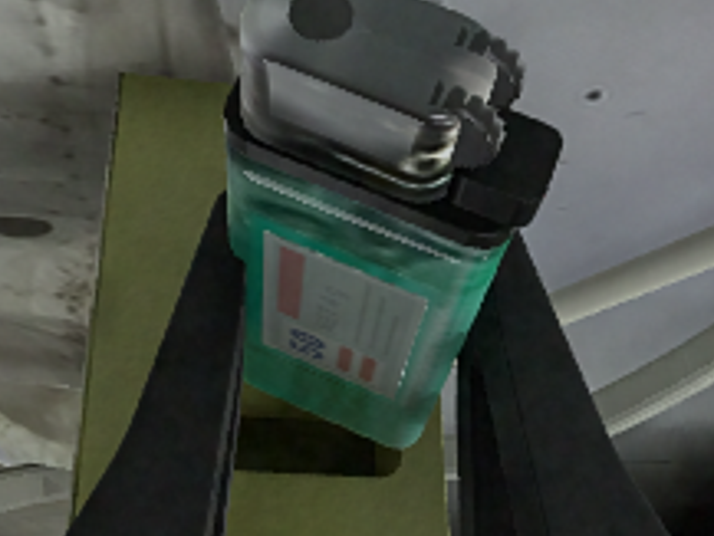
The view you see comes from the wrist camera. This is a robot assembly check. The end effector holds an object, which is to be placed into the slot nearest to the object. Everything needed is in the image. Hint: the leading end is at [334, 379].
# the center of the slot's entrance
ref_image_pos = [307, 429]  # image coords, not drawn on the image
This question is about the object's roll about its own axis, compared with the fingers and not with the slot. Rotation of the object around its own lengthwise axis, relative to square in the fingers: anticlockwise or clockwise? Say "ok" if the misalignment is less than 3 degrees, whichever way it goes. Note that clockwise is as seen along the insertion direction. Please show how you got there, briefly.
Across its leading end, its midline runs from [244, 339] to [426, 419]
Square in the fingers, that would run from [235, 374] to [432, 383]
So it's rolled about 22° clockwise
=> Clockwise
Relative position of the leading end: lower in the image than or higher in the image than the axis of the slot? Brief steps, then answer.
Leading end at [334, 379], slot at [307, 429]
Gap along the axis ≈ 15.1 mm
Pushed straight in, it lands at [310, 415]
Its miss has a component of 13.9 px toward the top of the picture
Scale that way ≈ 7.45 px/mm
Offset = 13.9 / 7.45 = 1.9 mm
=> Higher
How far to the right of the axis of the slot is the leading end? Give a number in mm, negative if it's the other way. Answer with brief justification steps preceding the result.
Leading end at [334, 379], slot at [307, 429]
Gap along the axis ≈ 15.1 mm
Pushed straight in, it lands at [310, 415]
Its miss has a component of 3.1 px to the right
Scale that way ≈ 7.29 px/mm
Offset = 3.1 / 7.29 = 0.4 mm
=> 0.4
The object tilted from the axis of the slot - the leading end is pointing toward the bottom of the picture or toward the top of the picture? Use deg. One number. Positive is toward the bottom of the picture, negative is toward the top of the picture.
-2
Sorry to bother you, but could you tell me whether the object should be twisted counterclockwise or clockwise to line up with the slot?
Counterclockwise
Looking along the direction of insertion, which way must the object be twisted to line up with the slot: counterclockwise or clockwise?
counterclockwise
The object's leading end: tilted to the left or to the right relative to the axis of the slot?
Right
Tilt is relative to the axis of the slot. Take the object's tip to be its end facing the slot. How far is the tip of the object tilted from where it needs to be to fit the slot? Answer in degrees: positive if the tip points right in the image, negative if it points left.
+9°
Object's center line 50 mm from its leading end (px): [366, 214]
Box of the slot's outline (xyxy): [208, 382, 401, 477]
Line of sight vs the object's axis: 17 degrees
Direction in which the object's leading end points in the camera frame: [-0.07, 0.54, 0.84]
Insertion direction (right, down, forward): [-0.22, 0.56, 0.80]
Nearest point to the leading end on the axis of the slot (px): [330, 393]
